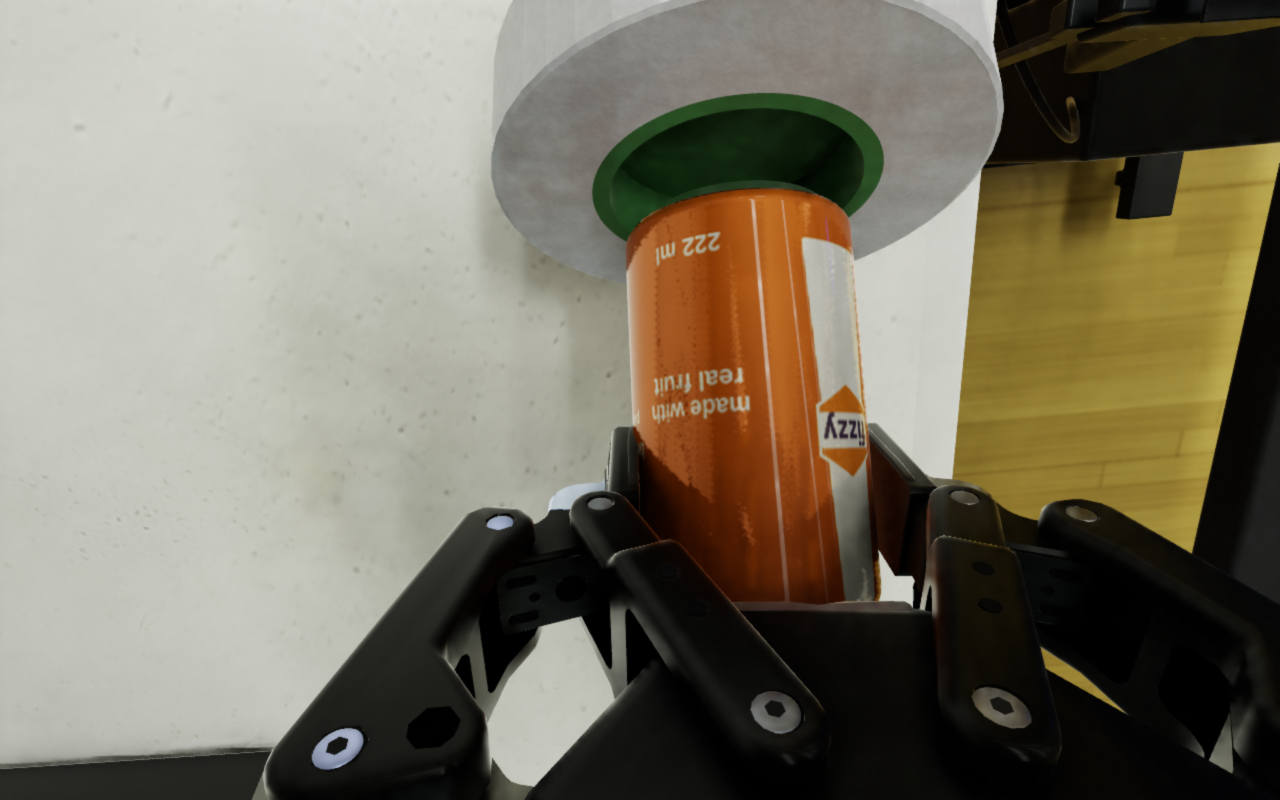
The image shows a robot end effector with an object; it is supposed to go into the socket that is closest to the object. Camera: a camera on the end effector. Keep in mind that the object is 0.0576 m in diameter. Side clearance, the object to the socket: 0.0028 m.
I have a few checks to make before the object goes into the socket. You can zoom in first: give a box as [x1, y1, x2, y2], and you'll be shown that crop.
[310, 0, 1070, 760]
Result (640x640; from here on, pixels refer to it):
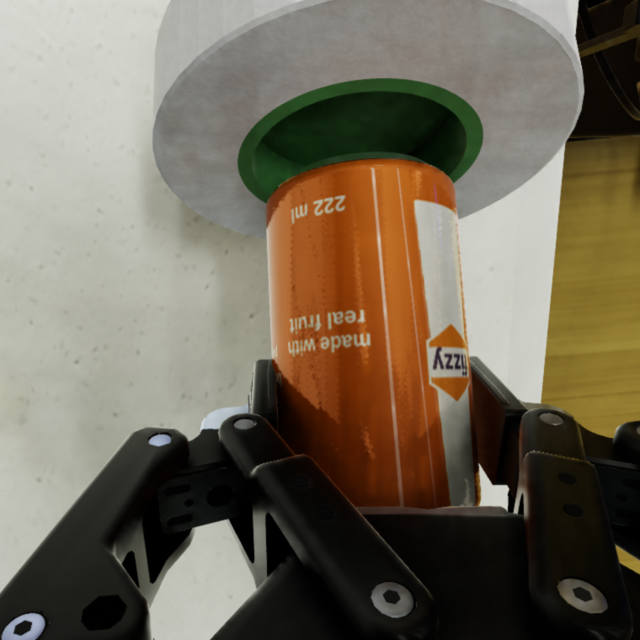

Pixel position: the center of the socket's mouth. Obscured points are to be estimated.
(356, 164)

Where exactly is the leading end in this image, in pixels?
(356, 185)

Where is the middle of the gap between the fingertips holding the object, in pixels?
(362, 380)

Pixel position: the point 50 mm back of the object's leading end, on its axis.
(366, 344)

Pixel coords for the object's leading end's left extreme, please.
(281, 193)

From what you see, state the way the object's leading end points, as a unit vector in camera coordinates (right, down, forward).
[-0.04, -0.99, 0.11]

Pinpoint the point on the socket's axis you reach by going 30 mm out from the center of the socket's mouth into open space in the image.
(363, 256)

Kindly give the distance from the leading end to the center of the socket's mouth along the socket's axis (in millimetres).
3 mm

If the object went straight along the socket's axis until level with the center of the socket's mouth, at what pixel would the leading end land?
(356, 175)

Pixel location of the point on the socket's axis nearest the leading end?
(357, 174)

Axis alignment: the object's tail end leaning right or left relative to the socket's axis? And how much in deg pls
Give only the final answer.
left, 1°

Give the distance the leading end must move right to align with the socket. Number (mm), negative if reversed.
0

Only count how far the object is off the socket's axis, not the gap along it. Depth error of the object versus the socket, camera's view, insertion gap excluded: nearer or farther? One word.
farther

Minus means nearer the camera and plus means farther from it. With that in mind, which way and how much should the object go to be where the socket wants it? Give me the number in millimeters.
-6 mm

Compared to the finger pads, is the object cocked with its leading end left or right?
left

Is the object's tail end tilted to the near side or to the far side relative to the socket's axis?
far side

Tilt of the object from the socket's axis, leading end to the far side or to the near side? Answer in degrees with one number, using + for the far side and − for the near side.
-8

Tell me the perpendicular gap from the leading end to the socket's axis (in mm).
6 mm
